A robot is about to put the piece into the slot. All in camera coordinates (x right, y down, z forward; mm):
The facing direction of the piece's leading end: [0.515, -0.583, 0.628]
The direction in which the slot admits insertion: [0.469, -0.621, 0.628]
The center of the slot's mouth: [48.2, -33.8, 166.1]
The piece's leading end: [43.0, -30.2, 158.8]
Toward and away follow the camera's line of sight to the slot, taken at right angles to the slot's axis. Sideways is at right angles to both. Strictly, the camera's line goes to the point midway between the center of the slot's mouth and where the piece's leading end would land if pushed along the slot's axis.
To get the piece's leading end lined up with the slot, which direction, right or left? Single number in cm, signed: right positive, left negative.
0.16

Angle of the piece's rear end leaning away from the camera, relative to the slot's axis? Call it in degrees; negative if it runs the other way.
-1

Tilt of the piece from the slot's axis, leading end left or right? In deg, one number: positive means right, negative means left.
3

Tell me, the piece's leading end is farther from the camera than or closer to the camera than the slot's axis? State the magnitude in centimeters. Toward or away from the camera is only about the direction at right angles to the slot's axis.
0.22 cm closer
